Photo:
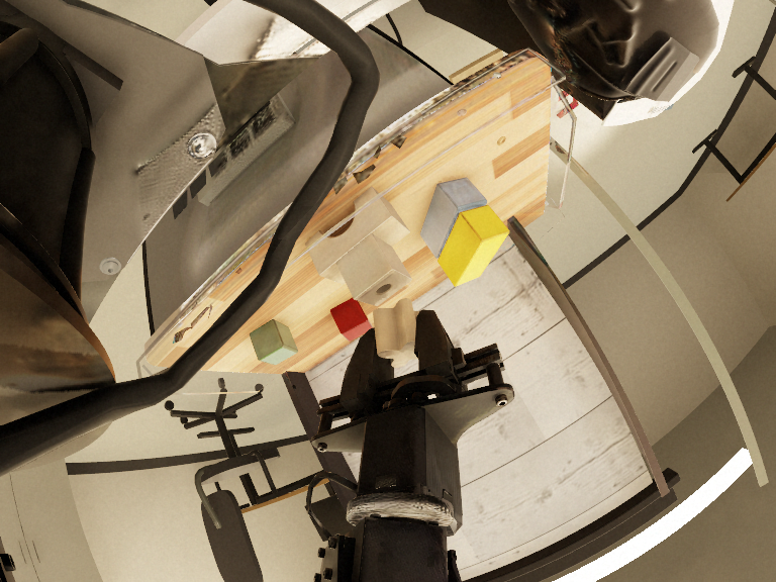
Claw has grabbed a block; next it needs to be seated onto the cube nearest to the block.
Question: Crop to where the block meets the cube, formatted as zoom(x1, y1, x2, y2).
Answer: zoom(320, 240, 470, 390)
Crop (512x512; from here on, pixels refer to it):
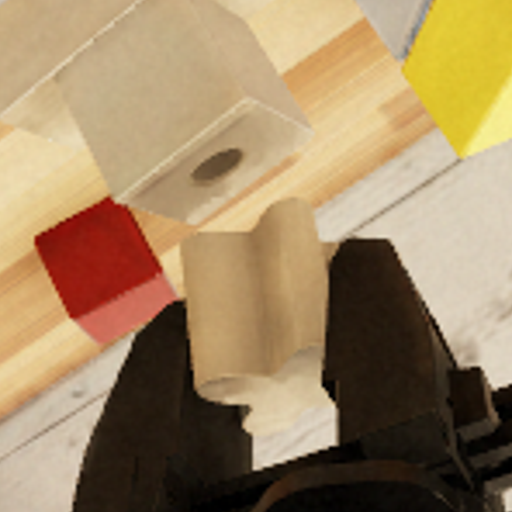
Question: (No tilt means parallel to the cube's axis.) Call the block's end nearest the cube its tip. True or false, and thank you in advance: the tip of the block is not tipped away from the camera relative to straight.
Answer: False
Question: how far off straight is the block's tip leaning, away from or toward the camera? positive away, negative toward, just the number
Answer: +17°
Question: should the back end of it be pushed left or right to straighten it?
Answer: right
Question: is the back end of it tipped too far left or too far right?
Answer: left
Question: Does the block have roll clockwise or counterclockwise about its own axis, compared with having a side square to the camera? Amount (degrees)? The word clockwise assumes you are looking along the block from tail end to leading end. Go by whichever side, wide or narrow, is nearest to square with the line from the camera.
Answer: Counterclockwise, 21°
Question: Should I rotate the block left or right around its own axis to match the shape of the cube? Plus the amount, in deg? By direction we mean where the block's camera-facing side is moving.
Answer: Left, 6°
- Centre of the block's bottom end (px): (267,250)
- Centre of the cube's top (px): (220,168)
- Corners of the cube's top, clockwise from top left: (112,204), (251,97), (319,135), (194,228)
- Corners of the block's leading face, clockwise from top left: (171,241), (300,189), (357,258), (237,303)
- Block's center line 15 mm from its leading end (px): (279,324)
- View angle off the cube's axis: 66°
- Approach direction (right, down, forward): [-0.46, -0.80, 0.39]
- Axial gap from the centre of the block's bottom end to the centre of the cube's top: 17.7 mm
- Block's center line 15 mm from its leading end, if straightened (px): (309,323)
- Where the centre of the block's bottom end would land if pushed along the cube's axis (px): (220,168)
